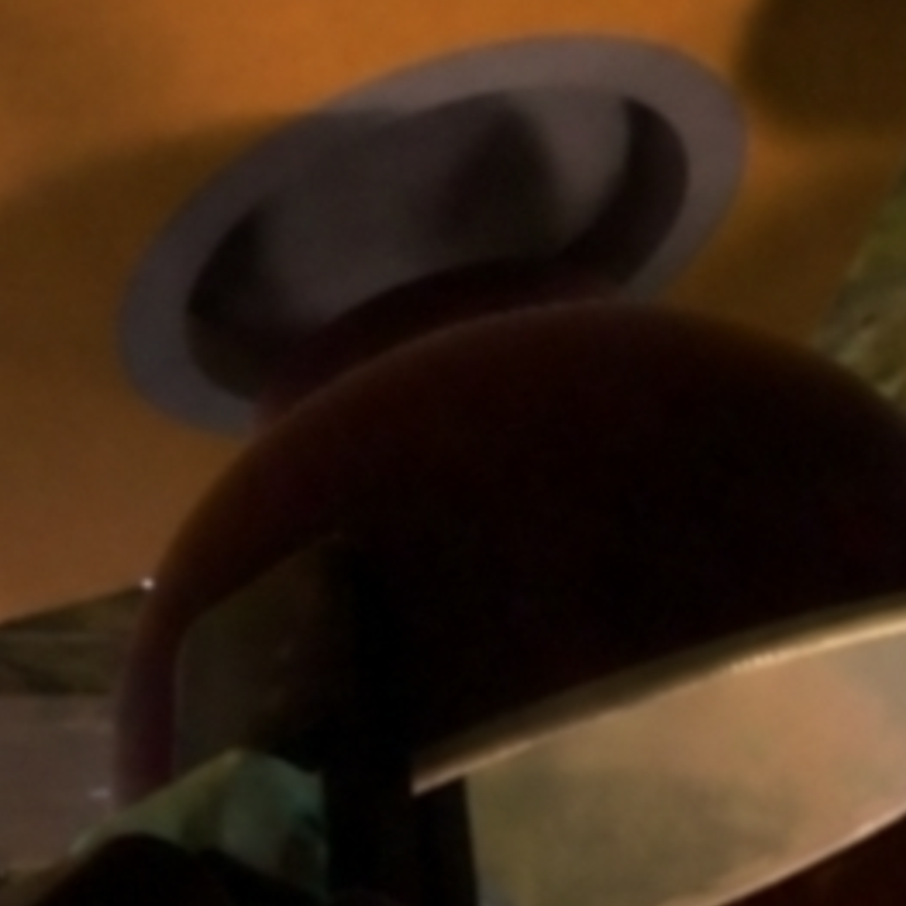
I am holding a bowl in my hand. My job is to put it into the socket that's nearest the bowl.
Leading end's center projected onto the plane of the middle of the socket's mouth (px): (408, 296)
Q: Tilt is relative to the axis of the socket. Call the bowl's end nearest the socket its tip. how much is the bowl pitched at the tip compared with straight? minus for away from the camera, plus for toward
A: -4°
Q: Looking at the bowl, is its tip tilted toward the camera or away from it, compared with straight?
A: away
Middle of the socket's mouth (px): (444, 265)
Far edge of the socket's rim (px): (485, 373)
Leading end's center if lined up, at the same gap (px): (482, 356)
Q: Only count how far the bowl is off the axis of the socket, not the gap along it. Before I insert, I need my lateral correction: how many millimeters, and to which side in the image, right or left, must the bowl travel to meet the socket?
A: 6 mm, right
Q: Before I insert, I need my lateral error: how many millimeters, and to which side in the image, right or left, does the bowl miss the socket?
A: 6 mm, left
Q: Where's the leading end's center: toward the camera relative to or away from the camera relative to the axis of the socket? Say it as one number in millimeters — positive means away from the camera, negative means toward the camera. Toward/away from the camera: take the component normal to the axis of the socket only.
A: +4
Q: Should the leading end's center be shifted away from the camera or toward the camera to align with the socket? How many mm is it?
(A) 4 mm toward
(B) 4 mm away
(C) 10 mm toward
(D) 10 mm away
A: A
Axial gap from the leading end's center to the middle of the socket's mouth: 14 mm
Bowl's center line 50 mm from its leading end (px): (576, 742)
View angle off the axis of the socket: 61°
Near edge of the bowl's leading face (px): (398, 282)
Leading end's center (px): (444, 386)
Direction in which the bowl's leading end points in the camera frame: [-0.26, -0.79, 0.55]
